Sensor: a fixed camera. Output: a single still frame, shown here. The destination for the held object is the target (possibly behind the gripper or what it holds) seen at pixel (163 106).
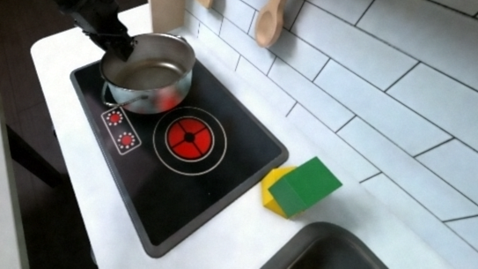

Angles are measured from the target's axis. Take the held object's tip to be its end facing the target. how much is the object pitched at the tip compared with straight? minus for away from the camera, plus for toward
+8°

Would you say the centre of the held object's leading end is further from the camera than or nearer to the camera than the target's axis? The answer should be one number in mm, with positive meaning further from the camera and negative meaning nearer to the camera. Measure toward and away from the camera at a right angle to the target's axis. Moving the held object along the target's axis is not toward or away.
+26.4

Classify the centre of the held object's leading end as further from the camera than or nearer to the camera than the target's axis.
further

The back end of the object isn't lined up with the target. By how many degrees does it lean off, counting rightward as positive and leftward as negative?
-3°

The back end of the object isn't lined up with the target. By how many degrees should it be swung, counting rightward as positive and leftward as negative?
+3°

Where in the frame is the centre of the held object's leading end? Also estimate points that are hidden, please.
(152,87)

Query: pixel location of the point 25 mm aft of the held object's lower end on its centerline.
(149,73)

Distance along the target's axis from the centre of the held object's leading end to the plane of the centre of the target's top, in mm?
11.4 mm

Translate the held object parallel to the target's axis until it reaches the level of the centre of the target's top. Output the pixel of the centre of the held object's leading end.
(152,91)

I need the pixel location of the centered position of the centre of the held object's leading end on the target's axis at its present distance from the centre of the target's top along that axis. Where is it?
(163,101)
